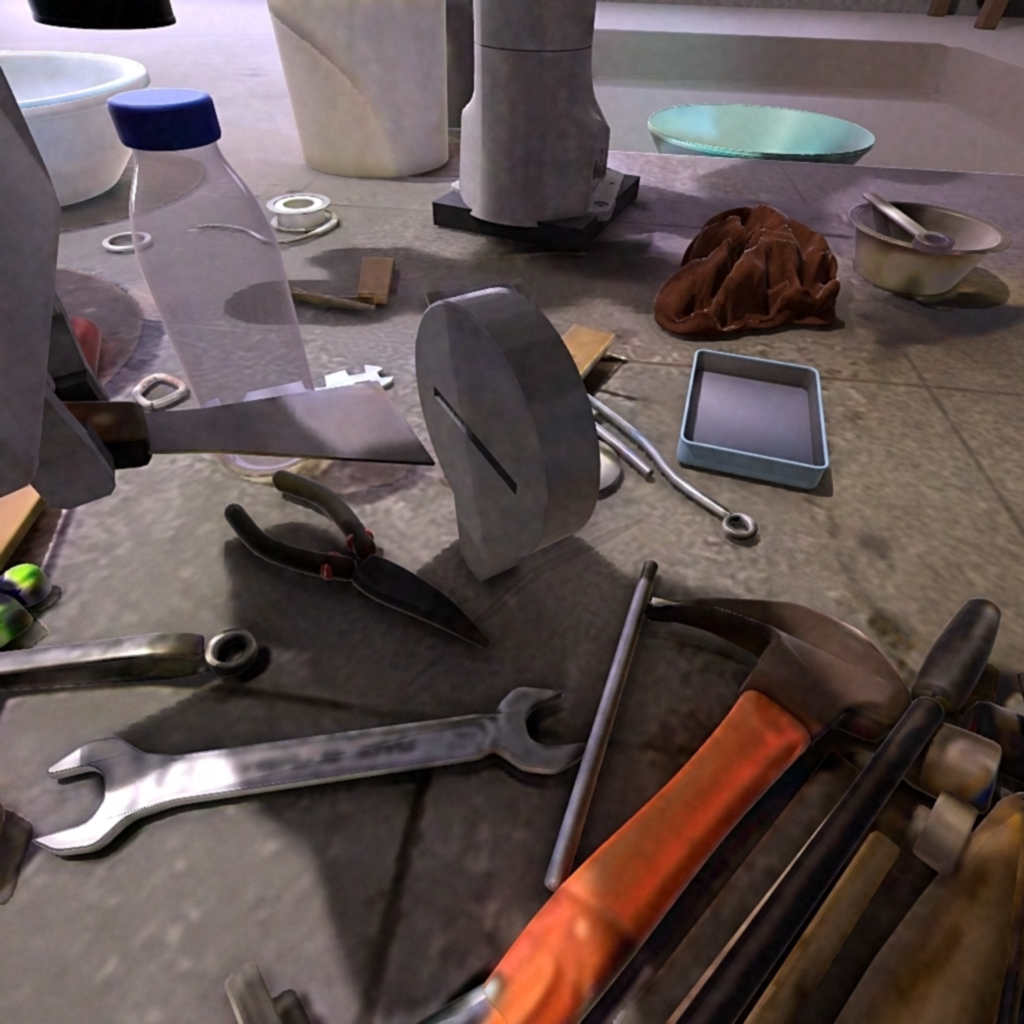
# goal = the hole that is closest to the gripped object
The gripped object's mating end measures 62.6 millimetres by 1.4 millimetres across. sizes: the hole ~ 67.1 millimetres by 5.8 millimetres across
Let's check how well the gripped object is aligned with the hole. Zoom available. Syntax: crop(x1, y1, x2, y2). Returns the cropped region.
crop(50, 130, 600, 680)
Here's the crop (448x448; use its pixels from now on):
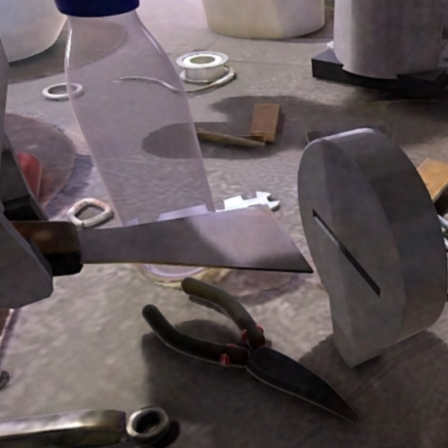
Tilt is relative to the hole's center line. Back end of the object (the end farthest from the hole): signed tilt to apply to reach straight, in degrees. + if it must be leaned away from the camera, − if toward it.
8°
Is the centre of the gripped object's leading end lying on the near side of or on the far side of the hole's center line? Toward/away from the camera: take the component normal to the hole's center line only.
far side
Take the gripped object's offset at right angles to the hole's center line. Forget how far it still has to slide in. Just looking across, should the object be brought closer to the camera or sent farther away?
closer
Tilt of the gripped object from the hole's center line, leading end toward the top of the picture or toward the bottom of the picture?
down
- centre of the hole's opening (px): (343, 249)
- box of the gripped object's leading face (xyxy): [267, 204, 314, 273]
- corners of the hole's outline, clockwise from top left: (312, 207), (380, 288), (379, 297), (312, 216)
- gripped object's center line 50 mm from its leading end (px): (187, 241)
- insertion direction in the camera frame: [0.85, -0.36, 0.39]
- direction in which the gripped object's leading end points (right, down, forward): [0.83, -0.13, 0.55]
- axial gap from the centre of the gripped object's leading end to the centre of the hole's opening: 17.5 mm
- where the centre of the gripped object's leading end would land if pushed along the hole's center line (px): (319, 226)
